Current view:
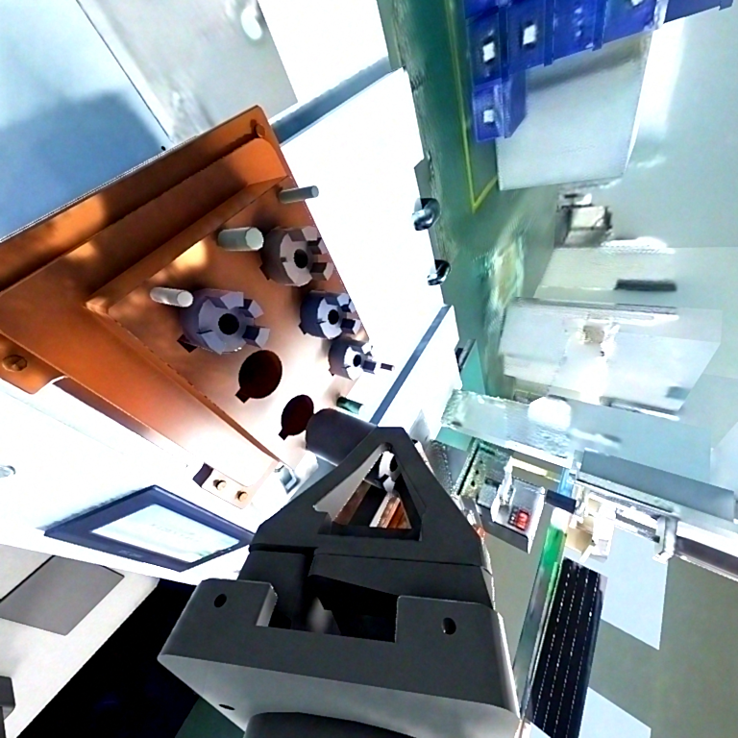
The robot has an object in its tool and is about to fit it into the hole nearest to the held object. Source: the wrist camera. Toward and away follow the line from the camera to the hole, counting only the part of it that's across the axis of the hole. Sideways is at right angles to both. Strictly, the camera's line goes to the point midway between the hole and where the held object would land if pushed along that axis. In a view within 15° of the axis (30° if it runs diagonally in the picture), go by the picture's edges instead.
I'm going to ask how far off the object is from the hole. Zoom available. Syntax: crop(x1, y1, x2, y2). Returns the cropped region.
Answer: crop(220, 300, 450, 530)
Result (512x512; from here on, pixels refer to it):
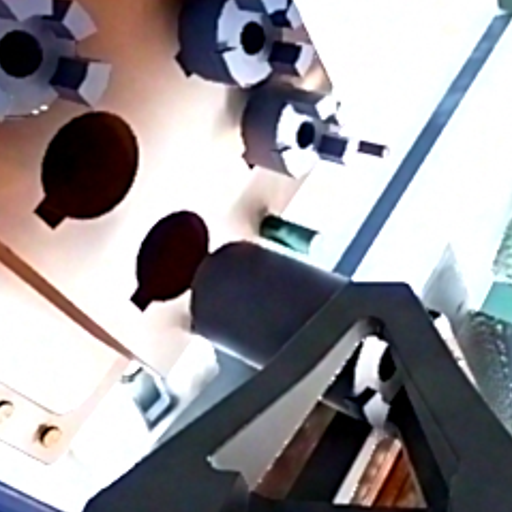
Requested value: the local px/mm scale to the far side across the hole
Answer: 2.4
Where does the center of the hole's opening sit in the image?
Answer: (170, 261)
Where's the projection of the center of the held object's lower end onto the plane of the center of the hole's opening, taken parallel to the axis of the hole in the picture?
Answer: (154, 255)
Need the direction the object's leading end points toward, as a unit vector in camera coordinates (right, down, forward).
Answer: [-0.79, -0.20, 0.58]
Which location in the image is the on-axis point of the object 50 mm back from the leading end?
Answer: (383, 357)
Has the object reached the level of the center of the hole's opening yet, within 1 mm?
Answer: No
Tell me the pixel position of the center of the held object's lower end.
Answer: (227, 288)
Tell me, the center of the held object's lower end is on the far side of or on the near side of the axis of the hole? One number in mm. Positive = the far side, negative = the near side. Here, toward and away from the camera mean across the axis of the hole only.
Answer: -7.1
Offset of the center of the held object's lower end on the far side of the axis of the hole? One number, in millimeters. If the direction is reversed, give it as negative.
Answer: -7.1
